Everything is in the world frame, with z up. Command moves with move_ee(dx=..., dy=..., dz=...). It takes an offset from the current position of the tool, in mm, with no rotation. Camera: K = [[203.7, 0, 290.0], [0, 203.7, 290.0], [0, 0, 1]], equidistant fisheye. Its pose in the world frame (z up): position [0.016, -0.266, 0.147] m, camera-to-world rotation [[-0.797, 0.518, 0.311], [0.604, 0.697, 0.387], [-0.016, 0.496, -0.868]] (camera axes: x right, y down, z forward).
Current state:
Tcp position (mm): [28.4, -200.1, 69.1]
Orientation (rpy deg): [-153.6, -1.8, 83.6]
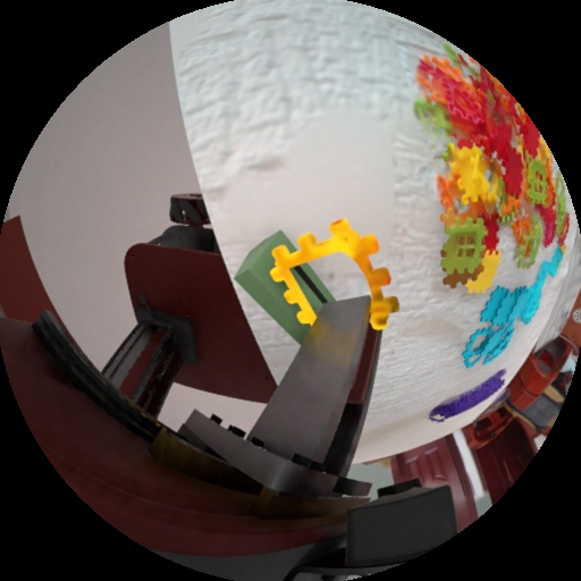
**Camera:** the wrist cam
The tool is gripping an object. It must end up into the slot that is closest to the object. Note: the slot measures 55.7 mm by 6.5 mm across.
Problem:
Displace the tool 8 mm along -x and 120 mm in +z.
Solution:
move_ee(dx=-8.0, dy=0.0, dz=120.0)

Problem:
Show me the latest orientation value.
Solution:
[-153.6, -1.8, 83.6]
